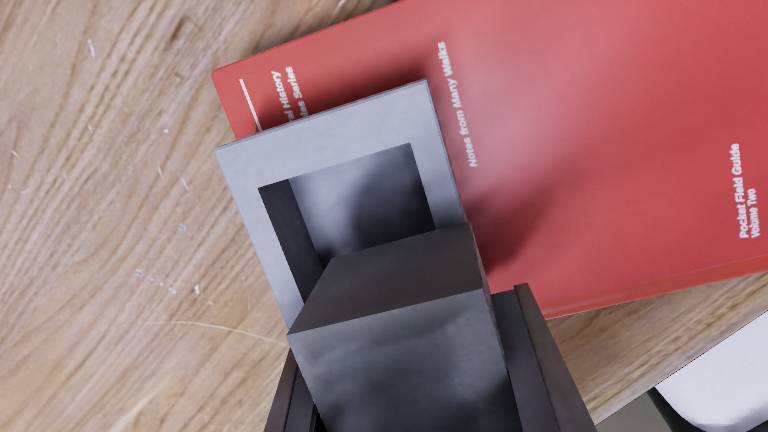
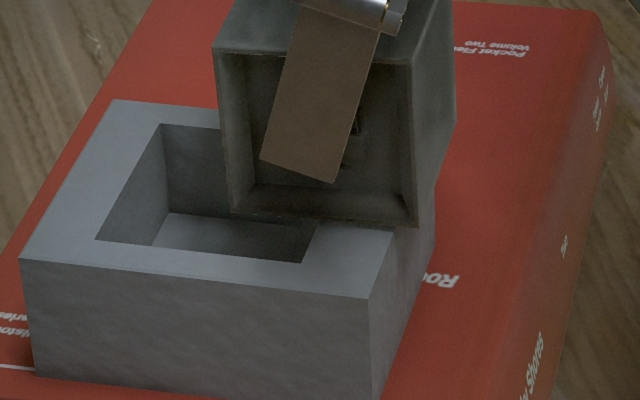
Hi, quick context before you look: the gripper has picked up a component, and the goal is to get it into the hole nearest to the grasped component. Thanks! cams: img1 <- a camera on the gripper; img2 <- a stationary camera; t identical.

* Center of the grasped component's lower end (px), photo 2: (346, 165)
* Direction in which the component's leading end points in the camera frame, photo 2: [0.07, 0.82, 0.58]

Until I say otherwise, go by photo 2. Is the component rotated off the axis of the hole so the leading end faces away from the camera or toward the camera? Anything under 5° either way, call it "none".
none
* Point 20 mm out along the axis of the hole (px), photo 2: (221, 130)
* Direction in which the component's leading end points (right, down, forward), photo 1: [0.12, -0.30, 0.95]
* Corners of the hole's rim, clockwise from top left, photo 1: (257, 187), (410, 142), (454, 289), (311, 322)
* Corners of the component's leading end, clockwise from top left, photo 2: (278, 107), (457, 120), (420, 229), (229, 213)
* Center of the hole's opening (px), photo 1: (356, 239)
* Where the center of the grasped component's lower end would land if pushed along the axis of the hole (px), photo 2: (346, 170)
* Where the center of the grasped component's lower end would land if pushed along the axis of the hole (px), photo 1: (419, 301)

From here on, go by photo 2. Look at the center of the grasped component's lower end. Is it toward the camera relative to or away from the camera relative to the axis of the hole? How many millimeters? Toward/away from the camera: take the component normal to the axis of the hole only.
Away, 6 mm

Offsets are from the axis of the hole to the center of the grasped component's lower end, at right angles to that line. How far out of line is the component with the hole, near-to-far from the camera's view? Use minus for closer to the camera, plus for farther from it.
+6 mm
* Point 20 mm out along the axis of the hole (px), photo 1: (347, 261)

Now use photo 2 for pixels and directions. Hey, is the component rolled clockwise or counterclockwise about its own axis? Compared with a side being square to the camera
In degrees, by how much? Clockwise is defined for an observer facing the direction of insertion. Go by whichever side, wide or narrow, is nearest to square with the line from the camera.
Clockwise, 15°
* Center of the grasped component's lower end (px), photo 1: (419, 303)
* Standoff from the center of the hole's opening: 2 mm
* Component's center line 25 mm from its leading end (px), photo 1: (416, 339)

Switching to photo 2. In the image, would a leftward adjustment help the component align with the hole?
Yes

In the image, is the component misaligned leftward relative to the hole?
No
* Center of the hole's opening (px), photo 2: (226, 190)

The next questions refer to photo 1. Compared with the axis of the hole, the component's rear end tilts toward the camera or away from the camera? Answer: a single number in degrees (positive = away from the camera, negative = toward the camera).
-1

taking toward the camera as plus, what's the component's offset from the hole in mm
-19 mm

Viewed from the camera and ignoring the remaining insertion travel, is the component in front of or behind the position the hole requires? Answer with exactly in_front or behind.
behind
